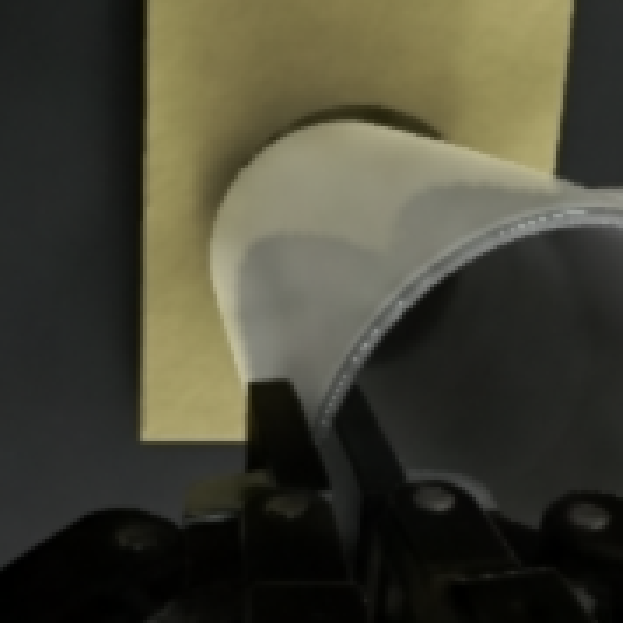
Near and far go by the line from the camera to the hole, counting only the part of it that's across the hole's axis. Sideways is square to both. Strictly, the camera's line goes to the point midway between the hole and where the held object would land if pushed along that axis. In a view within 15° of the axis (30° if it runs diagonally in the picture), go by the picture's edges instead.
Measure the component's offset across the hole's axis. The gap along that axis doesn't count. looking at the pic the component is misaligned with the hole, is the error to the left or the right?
to the left
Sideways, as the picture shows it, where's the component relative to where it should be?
Too far left
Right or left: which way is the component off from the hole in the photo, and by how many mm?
Left, 5.4 mm
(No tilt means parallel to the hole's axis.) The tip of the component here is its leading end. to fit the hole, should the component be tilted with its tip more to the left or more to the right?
right
